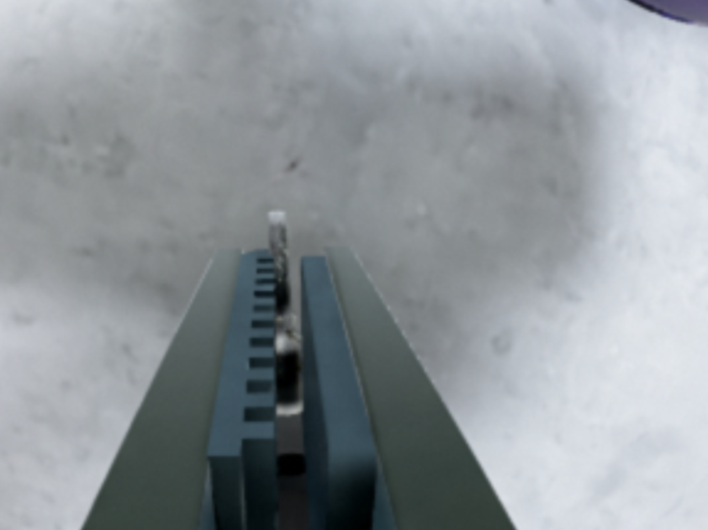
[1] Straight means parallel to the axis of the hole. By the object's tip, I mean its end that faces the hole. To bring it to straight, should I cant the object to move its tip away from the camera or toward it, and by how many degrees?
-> Tip toward the camera, 3°

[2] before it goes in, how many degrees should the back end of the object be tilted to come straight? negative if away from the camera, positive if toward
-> -3°

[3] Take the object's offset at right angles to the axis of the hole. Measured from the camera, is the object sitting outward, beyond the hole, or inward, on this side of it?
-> Outward
